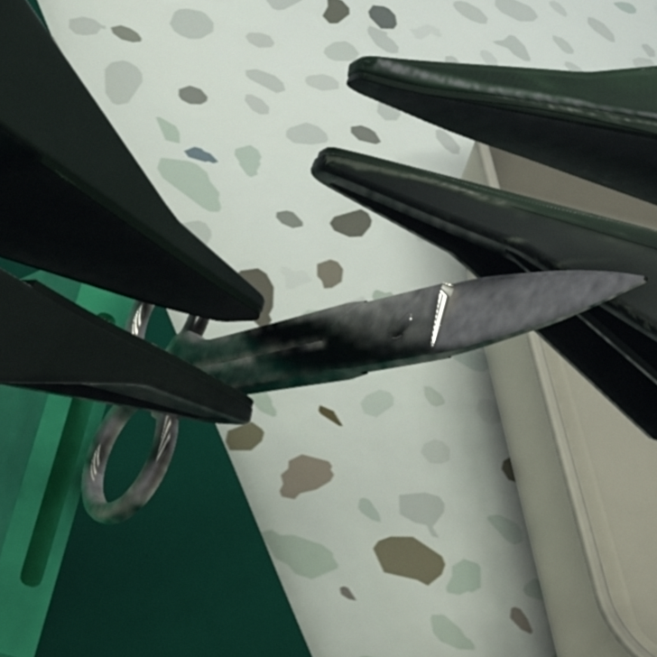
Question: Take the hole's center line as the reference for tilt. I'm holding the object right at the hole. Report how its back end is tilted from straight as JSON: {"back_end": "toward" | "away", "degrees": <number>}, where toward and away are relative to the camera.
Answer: {"back_end": "away", "degrees": 3}

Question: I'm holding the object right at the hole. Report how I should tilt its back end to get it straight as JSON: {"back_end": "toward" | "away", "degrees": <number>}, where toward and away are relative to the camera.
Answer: {"back_end": "toward", "degrees": 3}

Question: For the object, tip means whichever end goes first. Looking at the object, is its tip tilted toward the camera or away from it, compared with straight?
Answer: toward

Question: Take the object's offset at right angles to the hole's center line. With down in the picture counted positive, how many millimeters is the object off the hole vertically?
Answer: -8 mm

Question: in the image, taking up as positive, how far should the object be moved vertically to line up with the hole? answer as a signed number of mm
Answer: -8 mm

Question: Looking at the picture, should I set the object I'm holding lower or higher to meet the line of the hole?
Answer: lower

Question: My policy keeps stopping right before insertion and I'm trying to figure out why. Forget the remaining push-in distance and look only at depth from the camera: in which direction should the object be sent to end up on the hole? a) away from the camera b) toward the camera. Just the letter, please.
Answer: b
